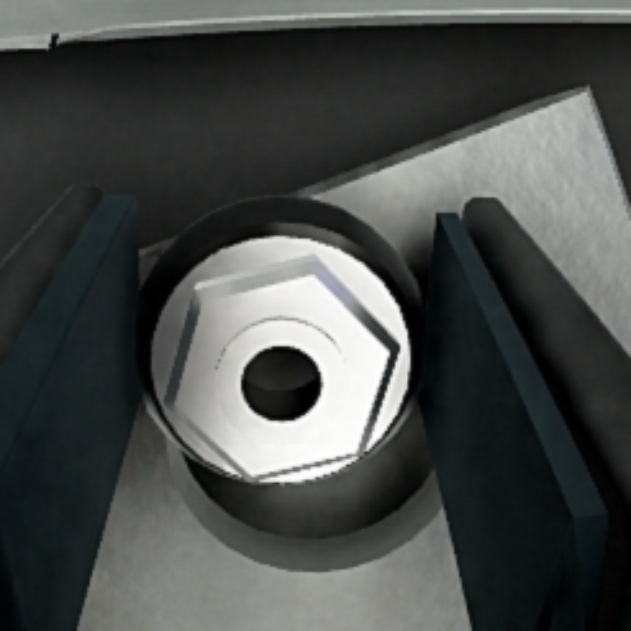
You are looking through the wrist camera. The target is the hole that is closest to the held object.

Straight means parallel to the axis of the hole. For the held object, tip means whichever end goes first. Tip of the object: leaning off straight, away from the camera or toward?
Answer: Toward
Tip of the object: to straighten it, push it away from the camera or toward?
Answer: Away
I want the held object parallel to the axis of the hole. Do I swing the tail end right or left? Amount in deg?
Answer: right, 2°
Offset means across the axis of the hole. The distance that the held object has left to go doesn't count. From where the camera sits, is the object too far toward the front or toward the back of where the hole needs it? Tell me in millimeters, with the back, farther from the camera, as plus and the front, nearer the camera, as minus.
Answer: -12 mm
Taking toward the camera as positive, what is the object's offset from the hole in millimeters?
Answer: 12 mm
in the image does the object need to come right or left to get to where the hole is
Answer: right
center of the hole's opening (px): (319, 438)
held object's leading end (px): (279, 338)
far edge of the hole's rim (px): (345, 569)
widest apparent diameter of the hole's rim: 306 px
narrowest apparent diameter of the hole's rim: 283 px
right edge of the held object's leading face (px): (420, 310)
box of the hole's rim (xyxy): [165, 286, 469, 572]
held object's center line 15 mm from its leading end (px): (281, 384)
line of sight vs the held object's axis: 15°
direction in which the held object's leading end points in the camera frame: [0.00, -0.07, 1.00]
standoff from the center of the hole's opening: 2 mm
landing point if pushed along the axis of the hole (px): (279, 334)
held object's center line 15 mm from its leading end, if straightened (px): (284, 372)
